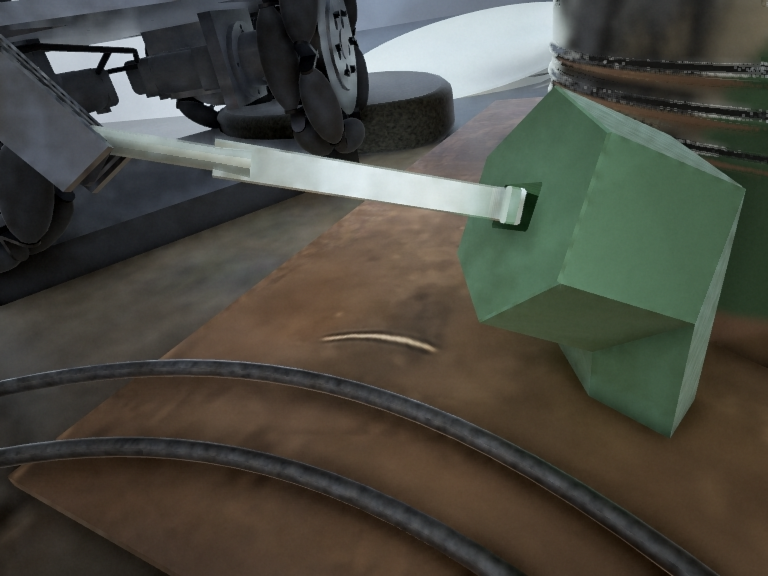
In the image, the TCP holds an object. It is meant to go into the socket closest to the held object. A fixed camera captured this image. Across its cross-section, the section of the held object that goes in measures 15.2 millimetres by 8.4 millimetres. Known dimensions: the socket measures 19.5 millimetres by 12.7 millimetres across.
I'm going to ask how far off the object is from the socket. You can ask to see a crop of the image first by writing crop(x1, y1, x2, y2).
crop(300, 0, 710, 410)
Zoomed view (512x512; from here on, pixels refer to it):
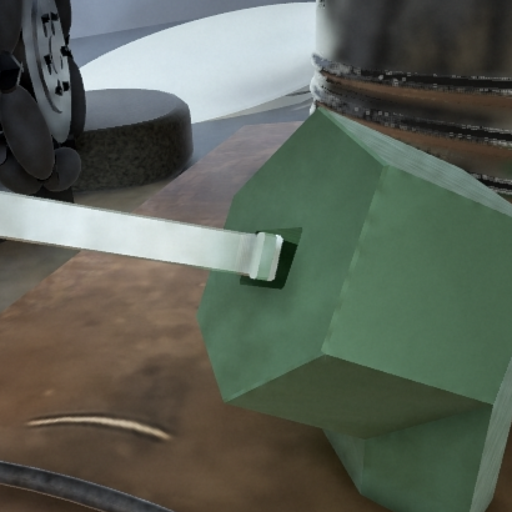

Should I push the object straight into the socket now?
No. Swing the object's back end 9° up in the image, pivoting on its leading end. Twist it 3° counterclockwise, as seen from its back end. Shift the object 9 mm farther from the camera. Then slide it straight in.

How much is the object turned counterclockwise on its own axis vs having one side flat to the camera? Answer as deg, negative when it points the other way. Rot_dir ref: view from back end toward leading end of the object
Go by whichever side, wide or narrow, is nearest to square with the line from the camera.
1

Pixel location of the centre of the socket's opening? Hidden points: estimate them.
(268, 257)

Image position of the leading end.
(269, 257)

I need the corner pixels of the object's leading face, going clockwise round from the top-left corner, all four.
(259, 235), (290, 237), (280, 282), (251, 276)

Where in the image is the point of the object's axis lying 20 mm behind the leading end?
(174, 242)

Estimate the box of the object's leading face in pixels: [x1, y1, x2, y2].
[251, 235, 290, 282]

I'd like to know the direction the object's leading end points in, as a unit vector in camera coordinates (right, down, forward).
[0.96, 0.10, 0.24]

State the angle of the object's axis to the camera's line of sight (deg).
62

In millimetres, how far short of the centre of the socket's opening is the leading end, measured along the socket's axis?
5 mm

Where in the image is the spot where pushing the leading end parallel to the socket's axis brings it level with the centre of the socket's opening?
(289, 264)
